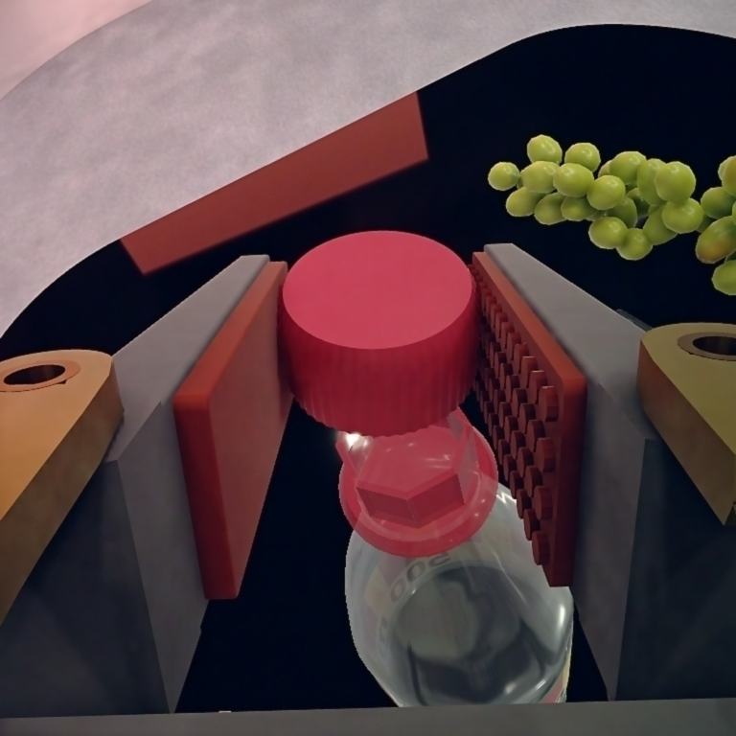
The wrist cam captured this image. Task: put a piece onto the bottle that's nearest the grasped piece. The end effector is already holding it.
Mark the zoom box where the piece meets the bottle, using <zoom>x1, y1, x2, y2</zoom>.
<zoom>210, 200, 570, 560</zoom>
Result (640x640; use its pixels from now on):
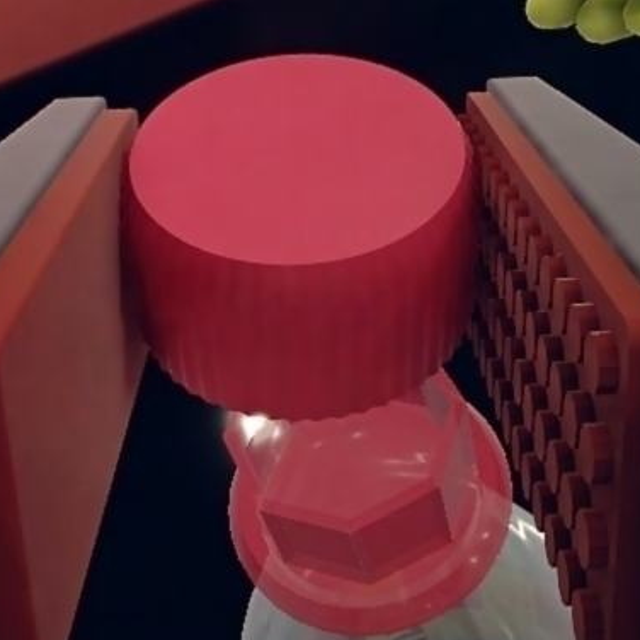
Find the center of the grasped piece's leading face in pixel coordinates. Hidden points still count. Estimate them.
[304, 290]
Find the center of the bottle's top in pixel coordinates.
[342, 420]
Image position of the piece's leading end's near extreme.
[350, 416]
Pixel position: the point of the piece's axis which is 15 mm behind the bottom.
[296, 158]
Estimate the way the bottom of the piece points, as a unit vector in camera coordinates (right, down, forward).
[0.05, 0.70, 0.71]
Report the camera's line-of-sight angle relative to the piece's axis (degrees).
45°
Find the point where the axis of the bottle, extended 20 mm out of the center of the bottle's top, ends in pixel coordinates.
[303, 304]
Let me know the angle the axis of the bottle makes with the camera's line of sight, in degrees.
32°
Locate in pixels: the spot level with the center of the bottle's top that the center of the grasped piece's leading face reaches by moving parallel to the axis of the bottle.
[341, 400]
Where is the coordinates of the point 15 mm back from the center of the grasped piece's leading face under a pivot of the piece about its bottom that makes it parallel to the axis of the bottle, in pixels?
[267, 178]
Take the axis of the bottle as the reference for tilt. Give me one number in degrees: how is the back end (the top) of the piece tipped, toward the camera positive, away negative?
-5°
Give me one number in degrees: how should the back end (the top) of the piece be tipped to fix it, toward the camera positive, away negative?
+5°
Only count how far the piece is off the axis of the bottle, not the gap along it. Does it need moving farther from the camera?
No.
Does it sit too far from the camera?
Yes.
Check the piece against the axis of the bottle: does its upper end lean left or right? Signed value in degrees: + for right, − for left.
11
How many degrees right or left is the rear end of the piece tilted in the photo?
11° right.
